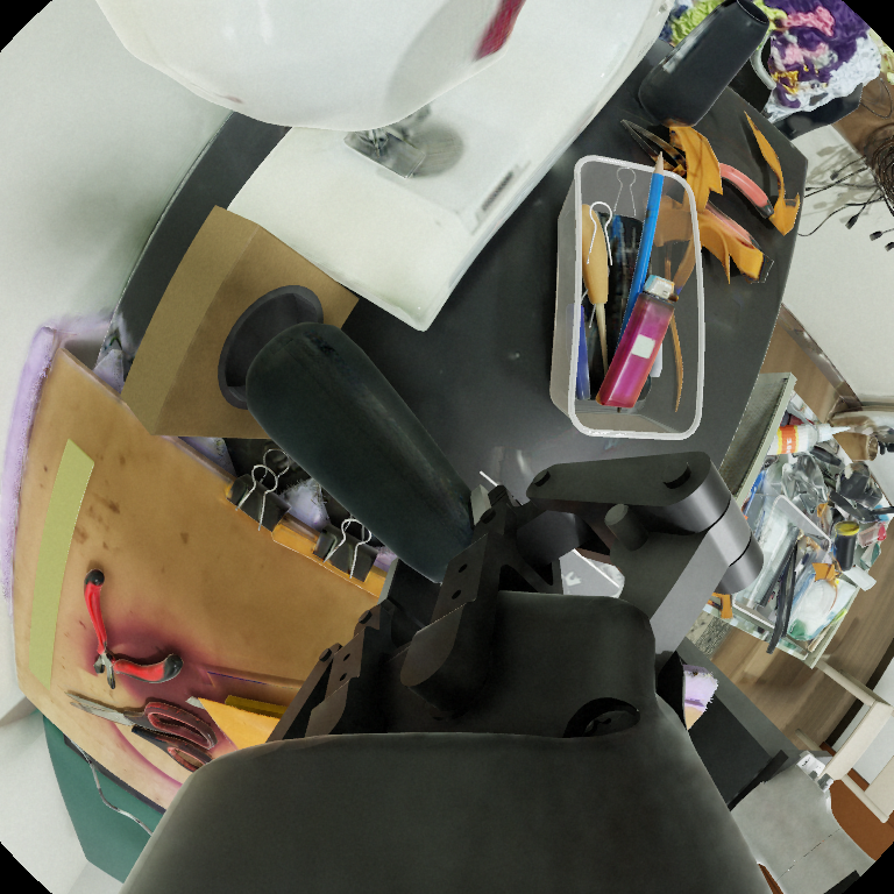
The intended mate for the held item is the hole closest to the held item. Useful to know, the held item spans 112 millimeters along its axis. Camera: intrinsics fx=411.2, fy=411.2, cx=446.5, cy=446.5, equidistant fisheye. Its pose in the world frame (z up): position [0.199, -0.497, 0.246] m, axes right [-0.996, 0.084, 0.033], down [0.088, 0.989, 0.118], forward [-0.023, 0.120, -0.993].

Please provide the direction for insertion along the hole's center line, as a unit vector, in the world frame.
[0.75, -0.60, -0.28]
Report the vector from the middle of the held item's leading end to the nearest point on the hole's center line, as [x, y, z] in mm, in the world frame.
[-0.2, -0.3, -0.1]
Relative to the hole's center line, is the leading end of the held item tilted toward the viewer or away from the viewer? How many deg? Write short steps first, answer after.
If it were straight, the held item would be seen about 53° from end-on
It's seen about 62° from end-on
Its back end leans 62 - 53 = 9° away from the viewer, so its leading end points toward the viewer
Final answer: toward, 9°
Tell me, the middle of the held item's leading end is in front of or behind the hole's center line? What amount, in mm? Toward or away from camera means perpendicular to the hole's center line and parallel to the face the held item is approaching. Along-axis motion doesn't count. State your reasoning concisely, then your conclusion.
Leading end at (283,357), hole at (274,350)
Gap along the axis ≈ 6.9 mm
Pushed straight in, it lands at (273,350)
Its miss has a component of 0.1 px toward the viewer
Scale that way ≈ 1.39 px/mm
Offset = 0.1 / 1.39 = 0.1 mm
Final answer: in front, 0.1 mm
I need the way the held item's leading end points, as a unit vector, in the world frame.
[0.62, -0.77, -0.16]
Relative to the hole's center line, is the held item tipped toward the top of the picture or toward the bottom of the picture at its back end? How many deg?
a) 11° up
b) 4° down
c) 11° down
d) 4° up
c
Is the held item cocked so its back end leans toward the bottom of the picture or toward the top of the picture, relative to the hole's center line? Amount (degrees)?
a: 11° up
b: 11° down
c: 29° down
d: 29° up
b
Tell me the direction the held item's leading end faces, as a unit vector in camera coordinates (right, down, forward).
[-0.69, -0.72, 0.05]
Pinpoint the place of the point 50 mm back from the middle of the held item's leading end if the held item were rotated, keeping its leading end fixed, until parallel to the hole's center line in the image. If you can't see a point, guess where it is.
(370,421)
